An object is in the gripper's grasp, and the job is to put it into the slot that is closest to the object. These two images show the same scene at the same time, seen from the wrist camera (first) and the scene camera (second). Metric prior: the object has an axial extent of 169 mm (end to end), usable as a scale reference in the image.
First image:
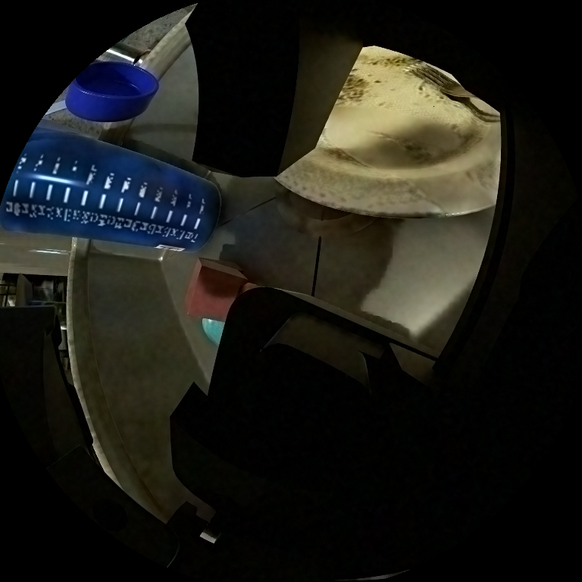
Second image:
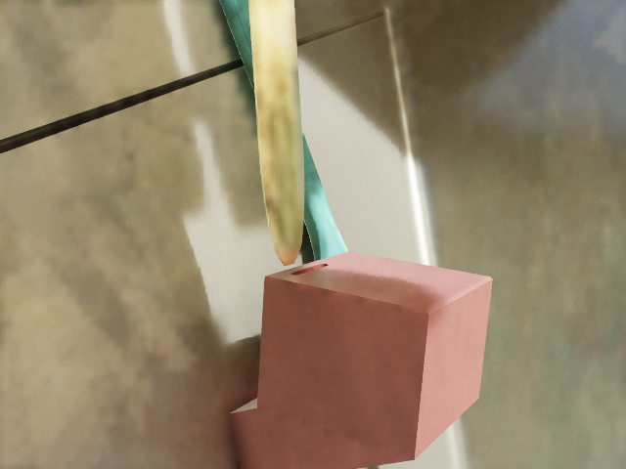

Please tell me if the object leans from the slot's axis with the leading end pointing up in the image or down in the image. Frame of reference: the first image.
Up
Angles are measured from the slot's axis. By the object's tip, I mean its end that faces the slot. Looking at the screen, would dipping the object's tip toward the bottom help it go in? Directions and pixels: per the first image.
Yes
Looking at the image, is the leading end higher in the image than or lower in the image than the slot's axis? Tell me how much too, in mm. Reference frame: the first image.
Higher, 6.0 mm
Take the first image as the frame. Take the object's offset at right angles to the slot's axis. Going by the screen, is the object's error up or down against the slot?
The error is up on the screen.
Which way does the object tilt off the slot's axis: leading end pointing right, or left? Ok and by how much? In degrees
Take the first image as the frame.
Left, 7 degrees
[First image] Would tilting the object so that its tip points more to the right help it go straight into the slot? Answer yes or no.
yes
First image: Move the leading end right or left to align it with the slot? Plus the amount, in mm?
Left, 4.6 mm
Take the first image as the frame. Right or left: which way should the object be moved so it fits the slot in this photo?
left
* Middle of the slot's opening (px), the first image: (238, 293)
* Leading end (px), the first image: (243, 286)
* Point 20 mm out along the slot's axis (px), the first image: (245, 303)
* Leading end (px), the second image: (288, 265)
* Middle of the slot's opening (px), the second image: (310, 269)
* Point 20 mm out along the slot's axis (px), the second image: (315, 186)
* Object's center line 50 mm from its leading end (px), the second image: (277, 48)
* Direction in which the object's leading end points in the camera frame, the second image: [0.05, 1.00, 0.05]
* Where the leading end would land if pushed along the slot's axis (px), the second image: (288, 273)
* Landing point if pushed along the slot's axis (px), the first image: (243, 286)
